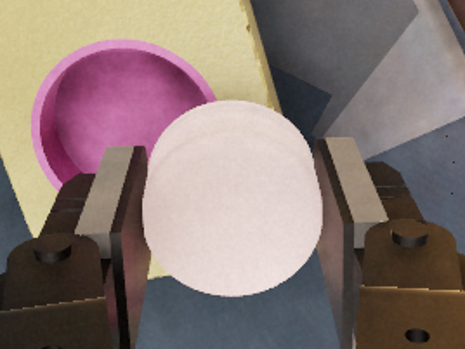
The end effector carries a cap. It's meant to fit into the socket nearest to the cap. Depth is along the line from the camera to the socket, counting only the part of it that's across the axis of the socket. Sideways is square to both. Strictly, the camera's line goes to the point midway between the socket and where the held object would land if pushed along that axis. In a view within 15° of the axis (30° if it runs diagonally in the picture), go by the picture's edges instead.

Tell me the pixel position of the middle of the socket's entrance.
[127, 135]
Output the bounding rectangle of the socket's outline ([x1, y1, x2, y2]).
[40, 48, 216, 216]
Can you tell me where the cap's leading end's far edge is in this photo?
[201, 248]
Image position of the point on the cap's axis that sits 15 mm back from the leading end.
[232, 214]
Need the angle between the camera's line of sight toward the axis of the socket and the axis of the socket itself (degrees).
23°
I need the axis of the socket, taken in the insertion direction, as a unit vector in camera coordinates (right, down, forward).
[0.06, -0.30, 0.95]
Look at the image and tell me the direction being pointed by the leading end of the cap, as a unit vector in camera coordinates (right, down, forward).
[-0.04, -0.34, 0.94]
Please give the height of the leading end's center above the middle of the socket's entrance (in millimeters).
3 mm
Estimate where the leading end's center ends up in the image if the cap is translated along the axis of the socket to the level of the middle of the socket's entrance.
[232, 172]
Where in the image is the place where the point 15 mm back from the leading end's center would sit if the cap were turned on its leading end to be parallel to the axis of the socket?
[224, 211]
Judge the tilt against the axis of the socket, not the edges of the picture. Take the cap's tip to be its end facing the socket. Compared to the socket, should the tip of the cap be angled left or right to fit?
Right.
